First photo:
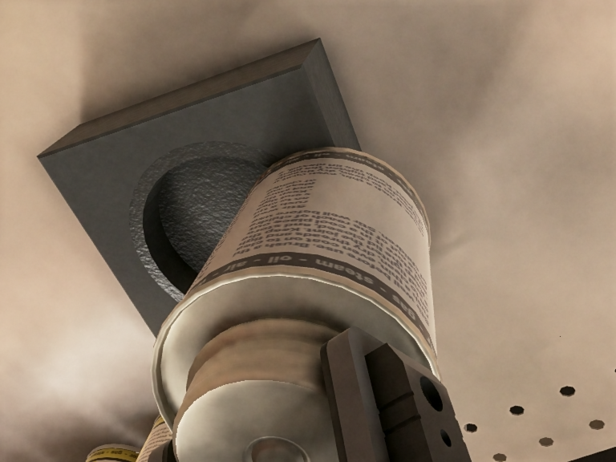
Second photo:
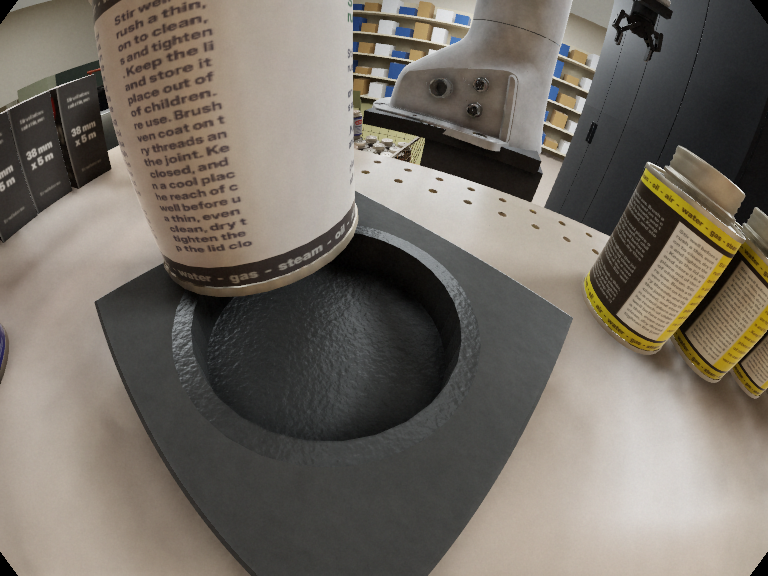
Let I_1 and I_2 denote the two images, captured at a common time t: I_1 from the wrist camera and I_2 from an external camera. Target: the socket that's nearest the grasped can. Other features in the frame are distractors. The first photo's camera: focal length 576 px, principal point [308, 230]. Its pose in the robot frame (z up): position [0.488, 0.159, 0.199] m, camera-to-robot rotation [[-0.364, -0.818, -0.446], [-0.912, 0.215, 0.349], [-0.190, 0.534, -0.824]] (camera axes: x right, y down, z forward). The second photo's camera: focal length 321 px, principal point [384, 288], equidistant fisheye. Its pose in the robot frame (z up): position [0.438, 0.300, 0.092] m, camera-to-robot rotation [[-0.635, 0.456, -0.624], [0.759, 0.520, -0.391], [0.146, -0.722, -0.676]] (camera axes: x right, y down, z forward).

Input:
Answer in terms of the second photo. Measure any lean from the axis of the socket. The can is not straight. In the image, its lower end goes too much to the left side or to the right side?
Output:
right
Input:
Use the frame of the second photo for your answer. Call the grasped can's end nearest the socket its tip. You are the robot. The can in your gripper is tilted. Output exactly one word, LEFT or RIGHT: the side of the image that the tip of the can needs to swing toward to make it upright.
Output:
LEFT
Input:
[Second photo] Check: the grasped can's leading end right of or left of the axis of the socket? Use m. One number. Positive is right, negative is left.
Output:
-0.0186
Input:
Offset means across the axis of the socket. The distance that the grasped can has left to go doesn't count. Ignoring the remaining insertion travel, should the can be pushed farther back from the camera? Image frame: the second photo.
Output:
No.
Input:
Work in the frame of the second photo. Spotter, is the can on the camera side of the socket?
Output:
No
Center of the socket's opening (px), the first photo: [234, 244]
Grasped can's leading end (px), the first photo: [332, 238]
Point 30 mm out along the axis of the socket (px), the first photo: [207, 294]
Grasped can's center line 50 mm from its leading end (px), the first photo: [311, 322]
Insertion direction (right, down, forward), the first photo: [0.19, -0.53, 0.82]
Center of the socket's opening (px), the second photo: [326, 306]
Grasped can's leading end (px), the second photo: [257, 224]
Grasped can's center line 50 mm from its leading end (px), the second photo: [229, 67]
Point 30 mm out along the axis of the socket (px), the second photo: [331, 203]
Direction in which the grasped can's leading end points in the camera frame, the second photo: [-0.03, 0.71, 0.70]
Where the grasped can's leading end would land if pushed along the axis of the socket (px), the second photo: [258, 236]
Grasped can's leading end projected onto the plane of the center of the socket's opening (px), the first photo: [334, 230]
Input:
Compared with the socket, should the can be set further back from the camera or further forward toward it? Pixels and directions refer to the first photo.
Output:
Further back
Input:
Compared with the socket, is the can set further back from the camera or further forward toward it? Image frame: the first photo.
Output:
Further forward
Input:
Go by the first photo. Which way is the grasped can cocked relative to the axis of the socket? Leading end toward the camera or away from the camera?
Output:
Away
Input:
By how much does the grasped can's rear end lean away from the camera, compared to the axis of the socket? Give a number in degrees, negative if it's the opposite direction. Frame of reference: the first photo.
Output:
-7
